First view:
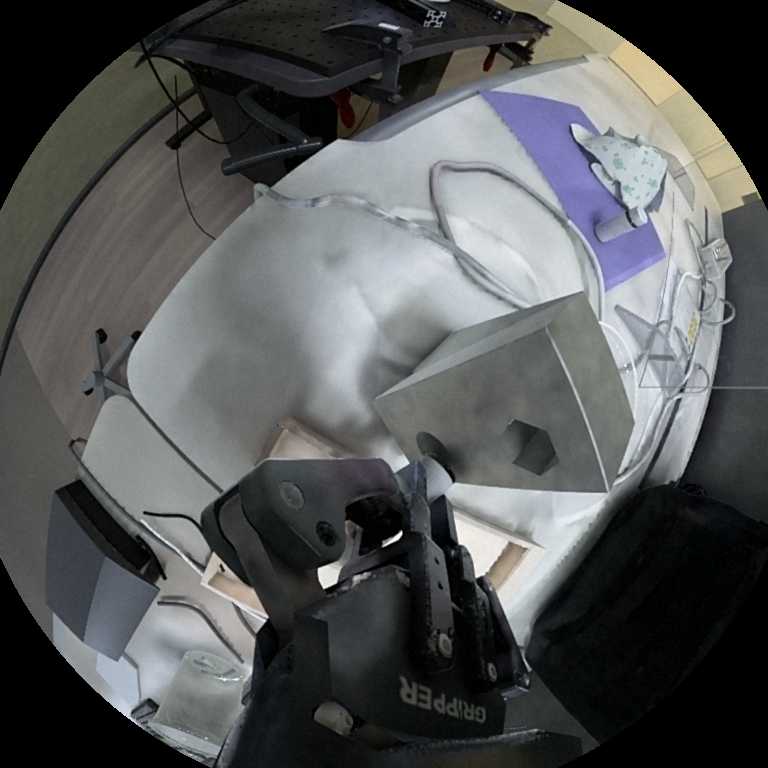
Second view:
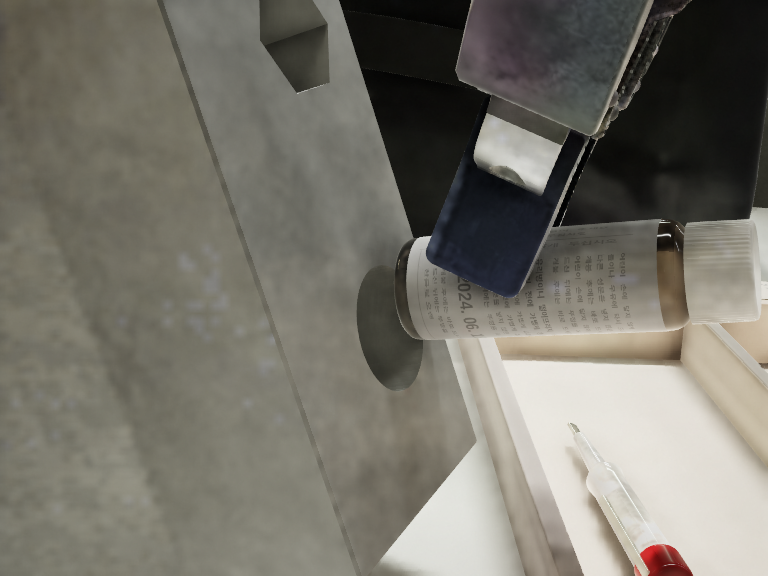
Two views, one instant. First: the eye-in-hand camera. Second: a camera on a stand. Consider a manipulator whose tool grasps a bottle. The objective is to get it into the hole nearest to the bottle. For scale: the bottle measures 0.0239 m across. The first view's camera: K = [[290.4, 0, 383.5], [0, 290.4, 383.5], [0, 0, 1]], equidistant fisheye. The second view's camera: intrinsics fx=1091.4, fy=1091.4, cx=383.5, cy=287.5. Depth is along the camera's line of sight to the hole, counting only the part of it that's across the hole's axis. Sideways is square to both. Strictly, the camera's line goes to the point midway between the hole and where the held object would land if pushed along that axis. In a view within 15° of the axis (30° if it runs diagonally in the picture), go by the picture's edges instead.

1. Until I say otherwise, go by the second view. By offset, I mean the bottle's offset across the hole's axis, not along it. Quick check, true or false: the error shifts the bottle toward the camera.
False

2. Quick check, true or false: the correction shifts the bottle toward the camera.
True

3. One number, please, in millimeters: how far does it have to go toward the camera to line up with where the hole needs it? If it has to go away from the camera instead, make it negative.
+6 mm

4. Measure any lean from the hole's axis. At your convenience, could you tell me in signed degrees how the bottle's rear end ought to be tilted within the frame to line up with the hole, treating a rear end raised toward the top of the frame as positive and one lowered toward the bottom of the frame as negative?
+7°

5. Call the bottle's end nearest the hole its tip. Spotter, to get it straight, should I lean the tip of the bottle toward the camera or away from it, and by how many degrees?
Away from the camera, 7°

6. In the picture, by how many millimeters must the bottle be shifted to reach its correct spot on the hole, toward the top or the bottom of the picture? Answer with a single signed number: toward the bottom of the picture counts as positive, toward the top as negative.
+8 mm
